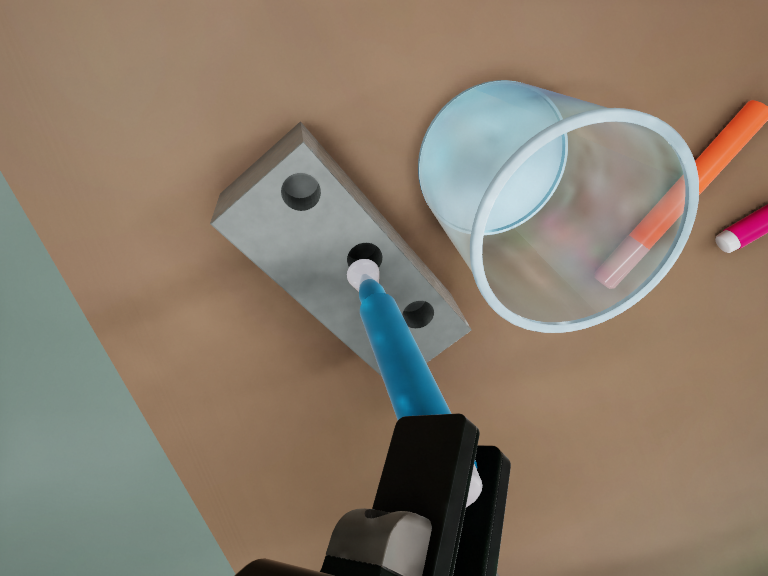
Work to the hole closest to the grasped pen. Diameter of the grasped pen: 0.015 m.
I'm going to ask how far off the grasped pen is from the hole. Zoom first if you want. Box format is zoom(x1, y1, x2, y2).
zoom(300, 230, 440, 370)
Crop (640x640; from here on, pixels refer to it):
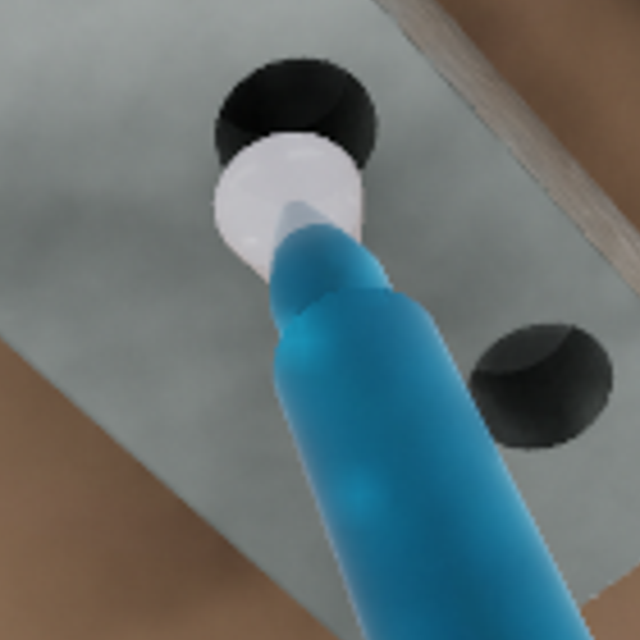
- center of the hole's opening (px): (296, 132)
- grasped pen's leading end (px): (285, 193)
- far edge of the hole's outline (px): (317, 201)
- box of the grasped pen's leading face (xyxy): [216, 129, 353, 255]
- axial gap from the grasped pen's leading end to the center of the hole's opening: 10.8 mm
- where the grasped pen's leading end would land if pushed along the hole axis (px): (271, 145)
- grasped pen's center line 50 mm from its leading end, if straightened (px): (368, 476)
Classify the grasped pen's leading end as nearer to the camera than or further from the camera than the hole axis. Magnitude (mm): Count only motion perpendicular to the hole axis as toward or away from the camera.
further, 0.5 mm
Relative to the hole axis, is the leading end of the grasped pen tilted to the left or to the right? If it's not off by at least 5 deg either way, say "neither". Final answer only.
neither
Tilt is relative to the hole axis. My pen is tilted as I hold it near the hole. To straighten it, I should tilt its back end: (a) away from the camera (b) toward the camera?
a
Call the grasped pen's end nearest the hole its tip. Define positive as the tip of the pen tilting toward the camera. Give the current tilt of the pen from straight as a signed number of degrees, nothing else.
-1.6
